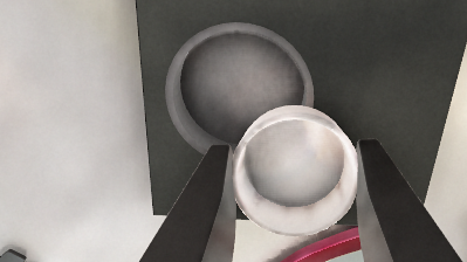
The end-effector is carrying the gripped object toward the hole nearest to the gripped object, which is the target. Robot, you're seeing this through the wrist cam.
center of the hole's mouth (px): (239, 99)
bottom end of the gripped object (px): (294, 159)
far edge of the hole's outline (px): (238, 158)
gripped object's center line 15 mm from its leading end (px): (295, 179)
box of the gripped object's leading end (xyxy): [239, 104, 348, 209]
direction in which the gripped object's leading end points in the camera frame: [0.01, -0.30, 0.95]
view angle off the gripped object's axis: 17°
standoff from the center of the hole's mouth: 0.69 cm
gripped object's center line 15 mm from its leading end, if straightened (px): (296, 189)
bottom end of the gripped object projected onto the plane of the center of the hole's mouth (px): (293, 147)

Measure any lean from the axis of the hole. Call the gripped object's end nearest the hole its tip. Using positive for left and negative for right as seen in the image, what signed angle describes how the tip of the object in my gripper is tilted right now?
-2°

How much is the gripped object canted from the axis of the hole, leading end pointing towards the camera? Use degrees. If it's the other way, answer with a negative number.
-10

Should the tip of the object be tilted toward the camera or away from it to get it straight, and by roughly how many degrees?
Toward the camera, 10°

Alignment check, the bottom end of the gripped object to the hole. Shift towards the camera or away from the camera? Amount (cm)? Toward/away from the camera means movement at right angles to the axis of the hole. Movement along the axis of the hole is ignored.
towards, 1.23 cm

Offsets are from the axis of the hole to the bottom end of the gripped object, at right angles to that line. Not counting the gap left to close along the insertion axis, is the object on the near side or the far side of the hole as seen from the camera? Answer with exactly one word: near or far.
far

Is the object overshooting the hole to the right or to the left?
right

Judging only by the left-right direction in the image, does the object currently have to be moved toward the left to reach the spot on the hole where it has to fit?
Yes
